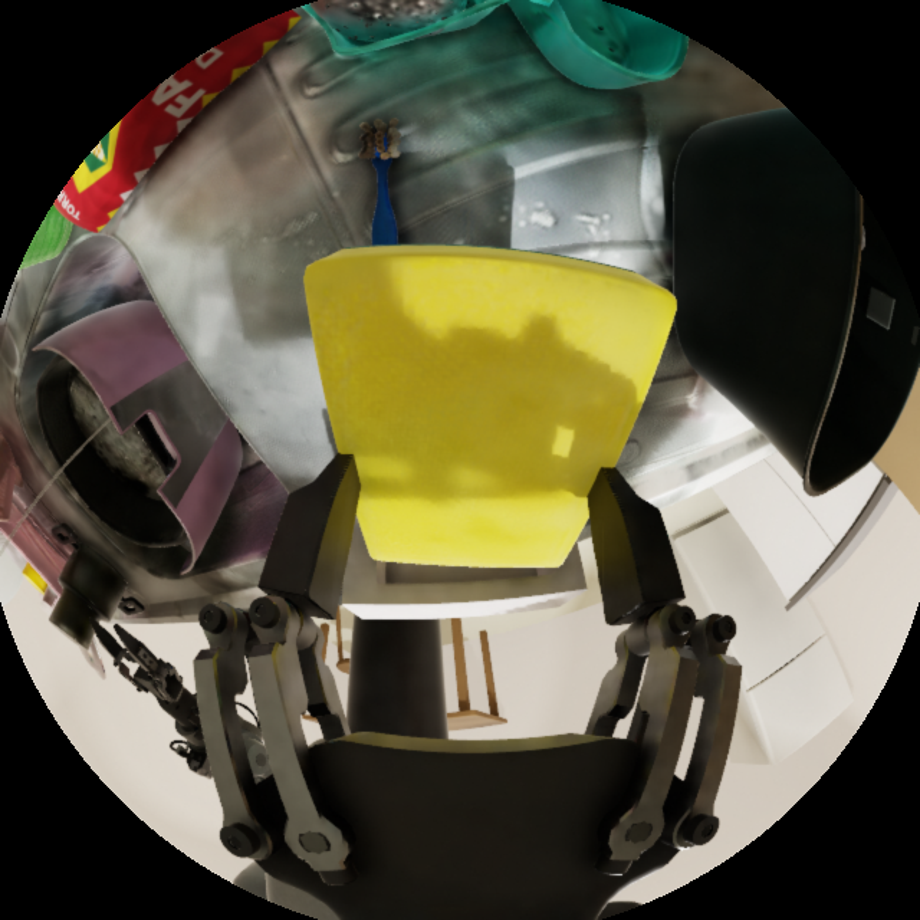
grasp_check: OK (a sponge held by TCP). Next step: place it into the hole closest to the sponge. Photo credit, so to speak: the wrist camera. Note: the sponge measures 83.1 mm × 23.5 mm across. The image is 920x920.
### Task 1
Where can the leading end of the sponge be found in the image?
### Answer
(467, 544)
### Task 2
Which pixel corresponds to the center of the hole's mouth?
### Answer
(466, 553)
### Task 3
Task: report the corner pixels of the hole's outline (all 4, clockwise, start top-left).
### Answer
(377, 529), (546, 522), (556, 573), (376, 584)
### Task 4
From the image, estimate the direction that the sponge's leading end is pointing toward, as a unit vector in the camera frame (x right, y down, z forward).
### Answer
[-0.04, 0.72, 0.69]
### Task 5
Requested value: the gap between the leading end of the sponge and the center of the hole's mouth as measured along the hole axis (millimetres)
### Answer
17 mm
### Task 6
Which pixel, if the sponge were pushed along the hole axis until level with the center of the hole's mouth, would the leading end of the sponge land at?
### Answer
(464, 557)
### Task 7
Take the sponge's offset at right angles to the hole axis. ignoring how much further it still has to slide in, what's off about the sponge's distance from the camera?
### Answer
it's too close
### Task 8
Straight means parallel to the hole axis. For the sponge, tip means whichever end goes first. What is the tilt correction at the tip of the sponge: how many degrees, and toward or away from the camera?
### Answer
10° away from the camera
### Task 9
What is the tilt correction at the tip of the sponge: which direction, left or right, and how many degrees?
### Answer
Left, 3°
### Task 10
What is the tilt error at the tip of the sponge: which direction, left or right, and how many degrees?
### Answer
Right, 3°
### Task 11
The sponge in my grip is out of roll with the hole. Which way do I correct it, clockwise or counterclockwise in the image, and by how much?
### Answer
Counterclockwise, by 6°.
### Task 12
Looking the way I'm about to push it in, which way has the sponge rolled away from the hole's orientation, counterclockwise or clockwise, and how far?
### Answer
Clockwise, 6°.
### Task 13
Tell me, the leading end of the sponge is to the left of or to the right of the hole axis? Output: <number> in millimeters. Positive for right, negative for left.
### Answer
-1
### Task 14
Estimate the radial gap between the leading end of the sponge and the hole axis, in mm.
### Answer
2 mm
